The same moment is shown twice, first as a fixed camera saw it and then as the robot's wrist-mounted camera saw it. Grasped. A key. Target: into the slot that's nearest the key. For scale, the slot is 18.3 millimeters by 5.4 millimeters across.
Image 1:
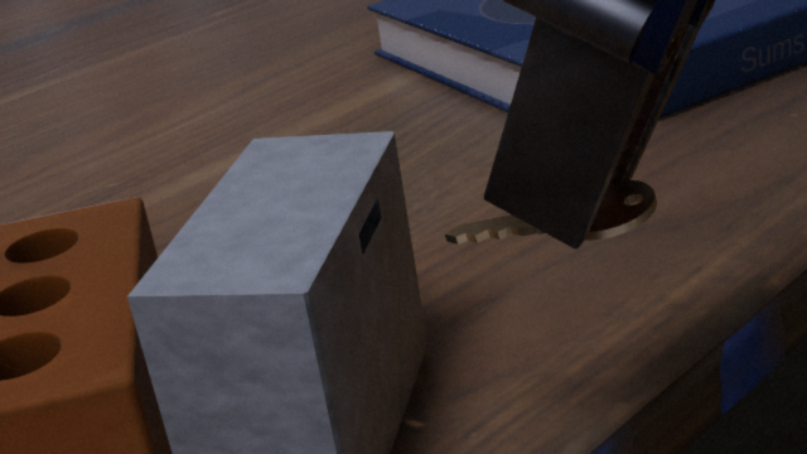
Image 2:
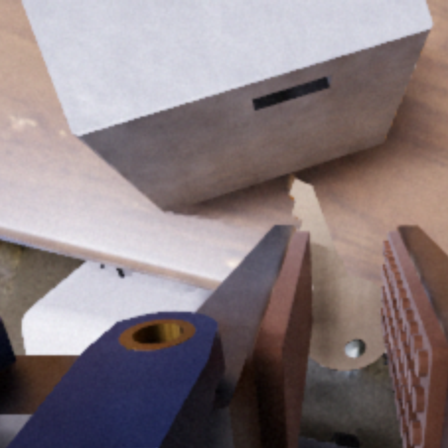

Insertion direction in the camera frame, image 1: [-0.97, 0.03, 0.25]

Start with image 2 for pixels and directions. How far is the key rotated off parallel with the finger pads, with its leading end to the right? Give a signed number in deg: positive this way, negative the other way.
-19
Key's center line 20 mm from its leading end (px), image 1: [534, 221]

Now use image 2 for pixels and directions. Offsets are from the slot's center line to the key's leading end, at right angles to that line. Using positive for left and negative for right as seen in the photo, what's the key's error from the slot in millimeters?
+5.5 mm

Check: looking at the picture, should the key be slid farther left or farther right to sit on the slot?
Farther right
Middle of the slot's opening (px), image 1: [370, 225]
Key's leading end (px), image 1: [445, 237]
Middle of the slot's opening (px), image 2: [292, 93]
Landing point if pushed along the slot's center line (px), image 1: [365, 239]

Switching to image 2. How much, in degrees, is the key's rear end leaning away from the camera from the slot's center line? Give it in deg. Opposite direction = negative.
-10

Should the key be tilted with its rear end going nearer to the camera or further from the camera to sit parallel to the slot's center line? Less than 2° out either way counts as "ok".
Further

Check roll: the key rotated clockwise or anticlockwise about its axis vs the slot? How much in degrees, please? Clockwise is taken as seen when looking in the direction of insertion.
1° anticlockwise
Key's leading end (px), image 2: [296, 179]
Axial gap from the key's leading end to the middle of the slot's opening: 18.2 mm
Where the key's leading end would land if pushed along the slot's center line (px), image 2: [269, 101]
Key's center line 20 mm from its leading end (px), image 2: [324, 260]
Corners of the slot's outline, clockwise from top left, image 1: [378, 196], [381, 217], [362, 256], [358, 234]
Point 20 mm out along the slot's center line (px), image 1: [457, 222]
